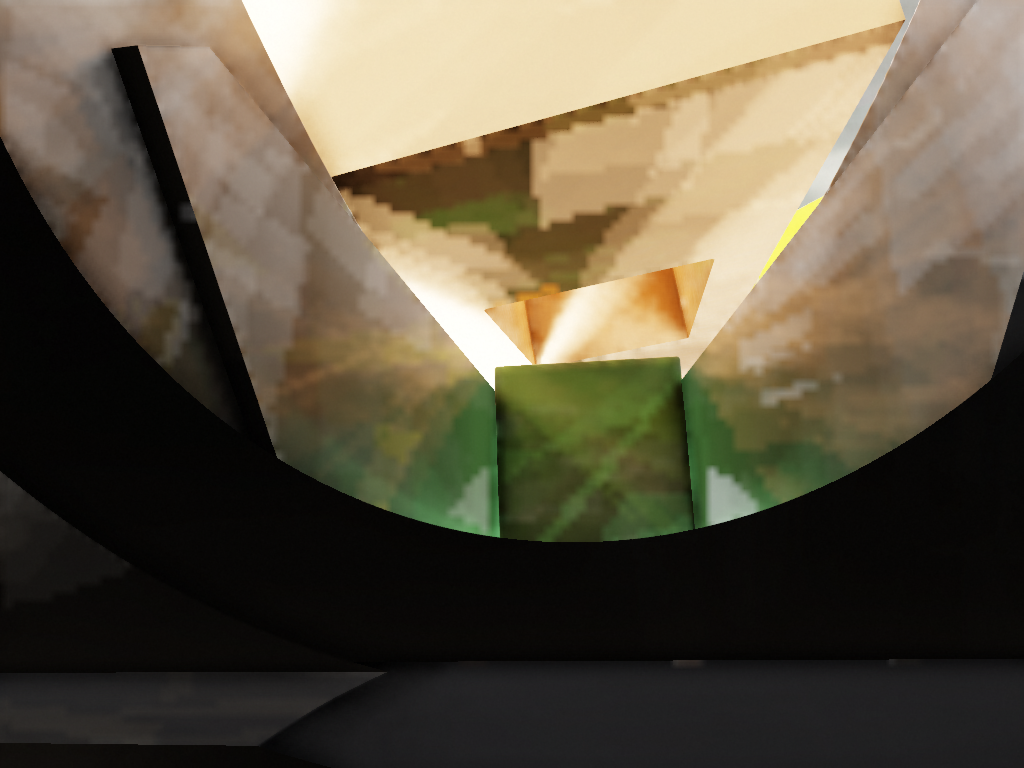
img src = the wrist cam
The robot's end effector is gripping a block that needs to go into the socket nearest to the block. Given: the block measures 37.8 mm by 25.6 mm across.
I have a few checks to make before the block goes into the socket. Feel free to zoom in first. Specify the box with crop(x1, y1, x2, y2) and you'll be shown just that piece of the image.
crop(350, 200, 840, 690)
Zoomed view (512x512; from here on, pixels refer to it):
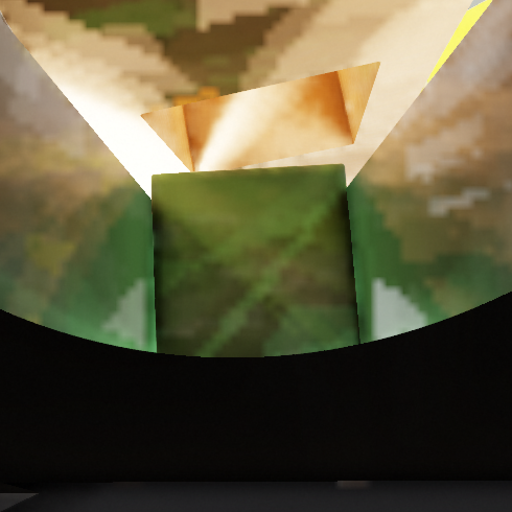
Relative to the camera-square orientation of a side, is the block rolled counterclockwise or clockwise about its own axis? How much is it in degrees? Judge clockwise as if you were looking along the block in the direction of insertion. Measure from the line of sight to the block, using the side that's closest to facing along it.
clockwise, 1.1°
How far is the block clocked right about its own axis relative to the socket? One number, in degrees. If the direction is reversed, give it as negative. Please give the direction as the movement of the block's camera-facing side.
5.6
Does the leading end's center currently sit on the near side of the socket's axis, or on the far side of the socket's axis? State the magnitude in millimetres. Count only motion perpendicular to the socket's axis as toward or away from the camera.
far side, 3.5 mm
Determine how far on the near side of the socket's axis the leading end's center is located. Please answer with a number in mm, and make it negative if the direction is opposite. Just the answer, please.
-3.5
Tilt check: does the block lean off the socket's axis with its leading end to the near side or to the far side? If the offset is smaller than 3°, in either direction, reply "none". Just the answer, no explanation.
none
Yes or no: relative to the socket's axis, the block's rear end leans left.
yes
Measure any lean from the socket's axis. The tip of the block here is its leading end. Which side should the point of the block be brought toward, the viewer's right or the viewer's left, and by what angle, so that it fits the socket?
The viewer's left, 7.1°
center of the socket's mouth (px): (265, 132)
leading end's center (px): (244, 191)
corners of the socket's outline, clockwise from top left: (139, 114), (381, 60), (353, 144), (194, 176)
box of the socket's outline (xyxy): [139, 60, 381, 176]
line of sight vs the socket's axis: 75.0°
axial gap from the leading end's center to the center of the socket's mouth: 8.1 mm
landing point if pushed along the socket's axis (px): (236, 143)
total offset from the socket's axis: 6.1 mm
